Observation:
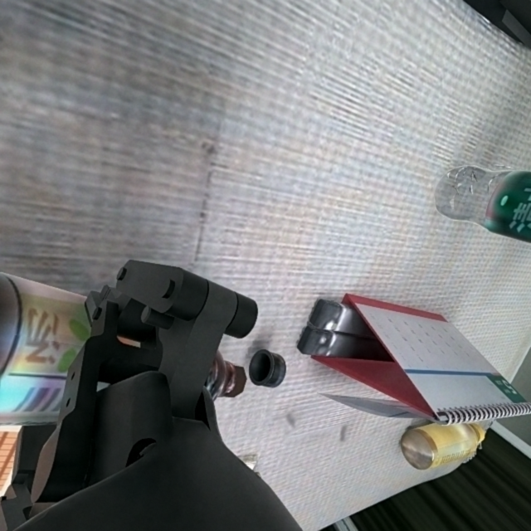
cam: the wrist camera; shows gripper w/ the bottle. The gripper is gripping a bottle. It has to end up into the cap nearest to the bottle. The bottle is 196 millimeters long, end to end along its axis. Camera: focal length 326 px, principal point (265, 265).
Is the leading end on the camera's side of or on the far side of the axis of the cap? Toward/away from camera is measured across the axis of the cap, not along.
camera's side

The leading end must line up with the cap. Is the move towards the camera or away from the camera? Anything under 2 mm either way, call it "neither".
away

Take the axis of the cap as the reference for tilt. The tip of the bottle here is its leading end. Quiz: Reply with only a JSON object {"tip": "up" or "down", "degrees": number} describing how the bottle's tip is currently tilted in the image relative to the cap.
{"tip": "up", "degrees": 3}

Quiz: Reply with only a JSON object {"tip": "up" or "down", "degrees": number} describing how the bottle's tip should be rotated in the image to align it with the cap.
{"tip": "down", "degrees": 3}

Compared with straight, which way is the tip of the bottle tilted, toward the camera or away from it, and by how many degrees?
Away from the camera, 9°

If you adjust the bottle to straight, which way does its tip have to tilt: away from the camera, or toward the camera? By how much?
Toward the camera, 9 degrees
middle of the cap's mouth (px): (260, 367)
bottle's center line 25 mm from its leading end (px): (211, 377)
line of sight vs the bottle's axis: 43°
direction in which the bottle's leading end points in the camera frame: [0.60, 0.35, 0.72]
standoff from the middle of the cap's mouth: 32.2 mm
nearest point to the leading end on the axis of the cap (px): (232, 359)
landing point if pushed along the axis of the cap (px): (264, 386)
